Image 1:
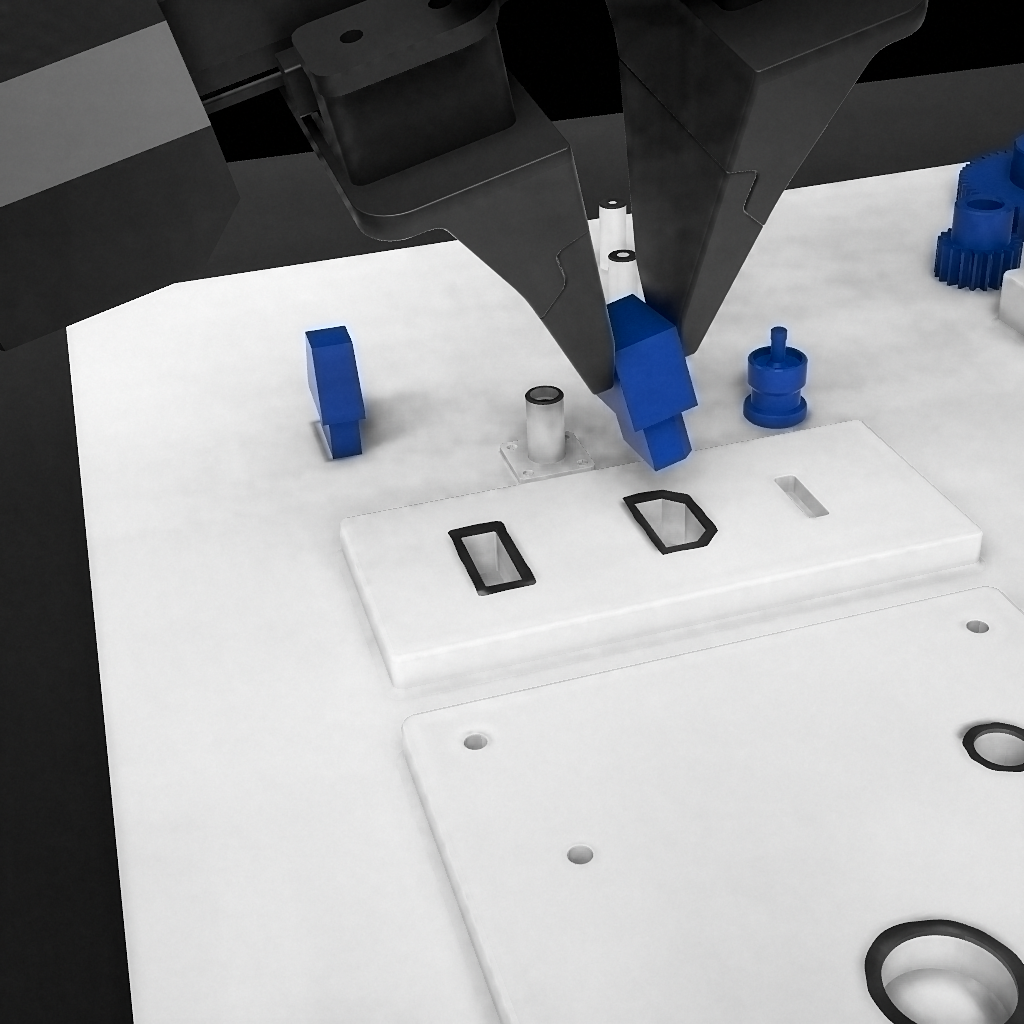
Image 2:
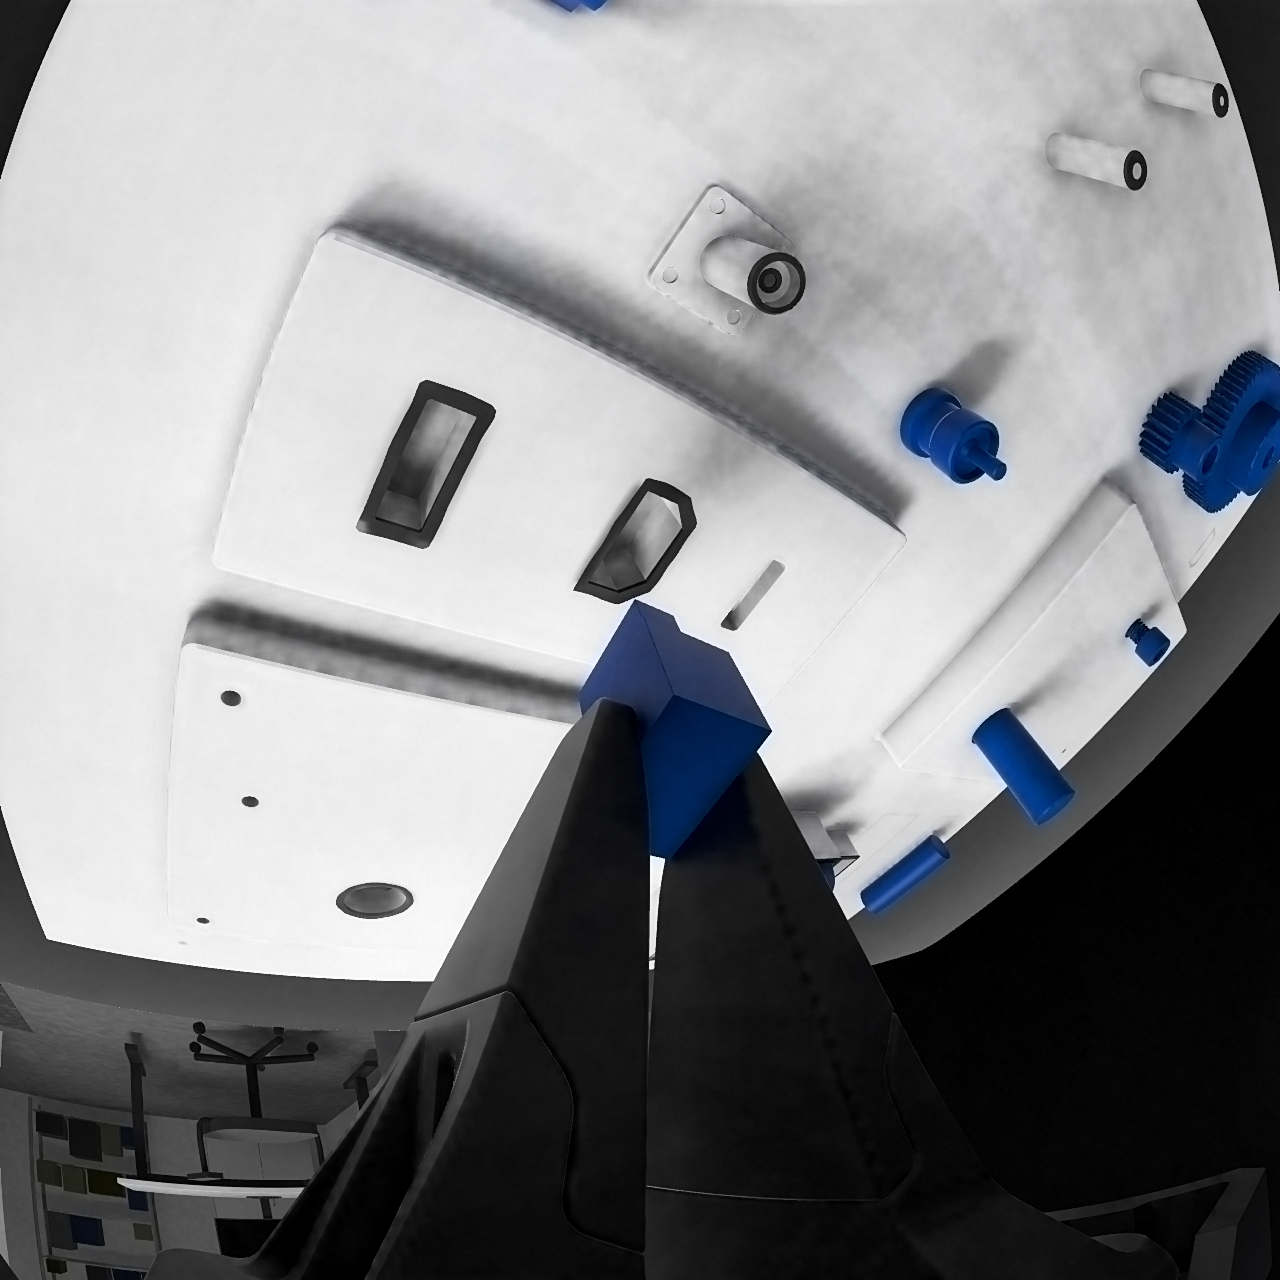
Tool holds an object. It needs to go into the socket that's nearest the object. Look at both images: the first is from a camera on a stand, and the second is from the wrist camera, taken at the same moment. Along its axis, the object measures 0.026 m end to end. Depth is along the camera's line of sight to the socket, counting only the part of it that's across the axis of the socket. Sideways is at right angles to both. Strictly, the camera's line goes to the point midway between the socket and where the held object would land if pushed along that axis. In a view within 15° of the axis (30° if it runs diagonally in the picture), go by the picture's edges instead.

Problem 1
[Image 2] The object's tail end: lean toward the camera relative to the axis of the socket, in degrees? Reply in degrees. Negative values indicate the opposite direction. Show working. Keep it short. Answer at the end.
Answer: If it were straight, the object would be seen about 48° from end-on
It's seen about 34° from end-on
Its tail end leans 48 - 34 = 14° toward the camera, so its leading end points away from the camera
=> +14

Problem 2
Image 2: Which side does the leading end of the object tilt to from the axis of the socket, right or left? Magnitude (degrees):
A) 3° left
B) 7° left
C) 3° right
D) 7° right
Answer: C

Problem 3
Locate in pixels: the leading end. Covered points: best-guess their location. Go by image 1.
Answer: x=659, y=446

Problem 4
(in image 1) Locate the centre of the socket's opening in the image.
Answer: x=672, y=518

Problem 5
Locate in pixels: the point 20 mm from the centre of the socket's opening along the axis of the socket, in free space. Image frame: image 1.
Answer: x=673, y=429

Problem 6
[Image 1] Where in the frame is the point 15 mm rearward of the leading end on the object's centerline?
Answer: x=638, y=375

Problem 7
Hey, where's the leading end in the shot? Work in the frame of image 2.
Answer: x=631, y=658

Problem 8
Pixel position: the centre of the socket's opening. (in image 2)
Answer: x=641, y=547

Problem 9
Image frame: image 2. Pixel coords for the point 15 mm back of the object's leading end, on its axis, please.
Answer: x=652, y=725

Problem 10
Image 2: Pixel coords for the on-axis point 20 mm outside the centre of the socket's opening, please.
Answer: x=687, y=626

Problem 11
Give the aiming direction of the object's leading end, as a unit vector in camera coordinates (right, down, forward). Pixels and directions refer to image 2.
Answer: [-0.18, -0.50, 0.85]

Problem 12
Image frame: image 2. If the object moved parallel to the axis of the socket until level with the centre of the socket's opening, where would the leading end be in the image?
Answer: x=590, y=570

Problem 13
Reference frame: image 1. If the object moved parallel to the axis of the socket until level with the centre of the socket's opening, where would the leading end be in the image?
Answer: x=658, y=542
